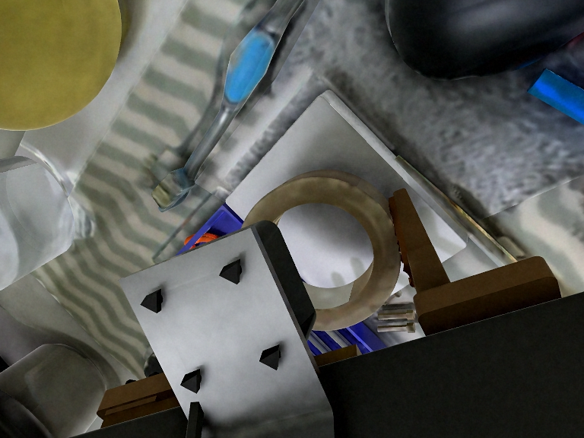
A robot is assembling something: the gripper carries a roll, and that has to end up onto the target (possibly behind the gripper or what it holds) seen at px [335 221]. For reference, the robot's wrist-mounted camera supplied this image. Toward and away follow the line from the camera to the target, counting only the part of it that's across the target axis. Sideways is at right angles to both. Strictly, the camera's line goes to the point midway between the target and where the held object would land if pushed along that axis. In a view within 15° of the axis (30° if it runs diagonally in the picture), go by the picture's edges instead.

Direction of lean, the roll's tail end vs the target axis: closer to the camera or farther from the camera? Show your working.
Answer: If it were straight, the roll would be seen about 34° from end-on
It's seen about 18° from end-on
Its tail end leans 34 - 18 = 16° closer to the camera, so its leading end points farther from the camera
Answer: Closer

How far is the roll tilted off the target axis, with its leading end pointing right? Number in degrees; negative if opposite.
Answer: -1
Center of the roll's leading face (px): [325, 241]
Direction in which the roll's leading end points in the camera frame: [0.22, -0.23, 0.95]
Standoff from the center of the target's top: 14.9 mm
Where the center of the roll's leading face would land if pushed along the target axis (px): [336, 223]
